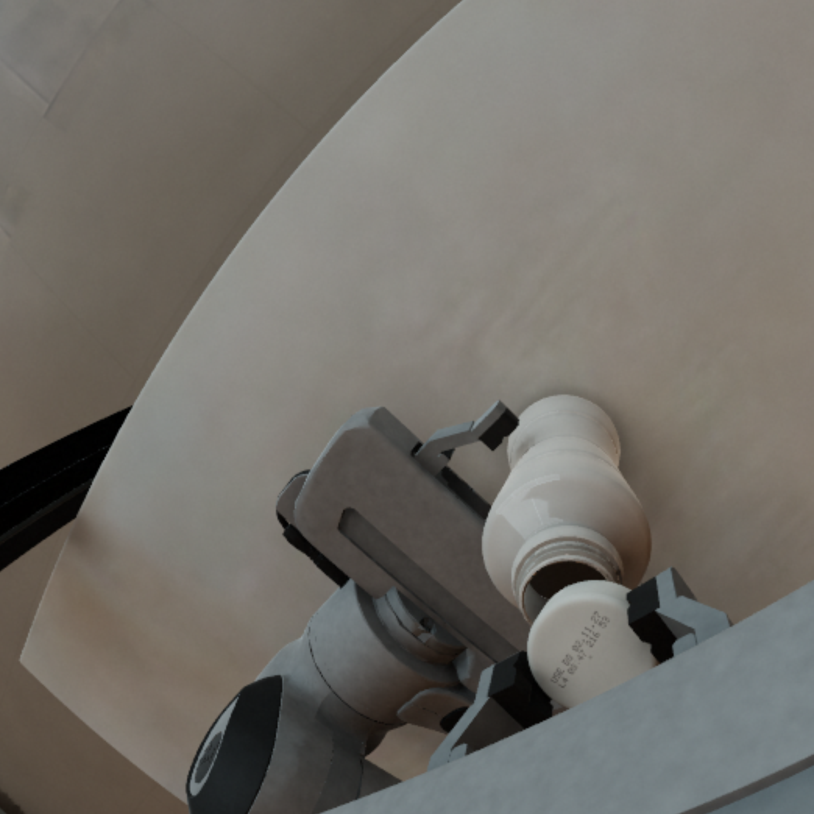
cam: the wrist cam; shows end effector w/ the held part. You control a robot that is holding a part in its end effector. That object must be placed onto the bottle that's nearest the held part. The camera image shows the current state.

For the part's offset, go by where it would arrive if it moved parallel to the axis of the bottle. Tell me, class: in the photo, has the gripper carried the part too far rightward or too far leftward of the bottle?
It has carried it too far rightward.
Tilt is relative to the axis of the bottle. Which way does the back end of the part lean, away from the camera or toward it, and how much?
Toward the camera, 12.4 degrees.
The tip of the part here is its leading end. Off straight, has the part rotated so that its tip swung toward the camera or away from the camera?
Away from the camera
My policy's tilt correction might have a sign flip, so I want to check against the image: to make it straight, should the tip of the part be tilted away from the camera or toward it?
The tip should be tilted toward the camera.
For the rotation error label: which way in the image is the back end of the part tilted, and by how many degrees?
Left, 12.3°
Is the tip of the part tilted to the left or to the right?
The tip is tilted to the right.
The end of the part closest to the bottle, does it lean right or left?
It leans right.
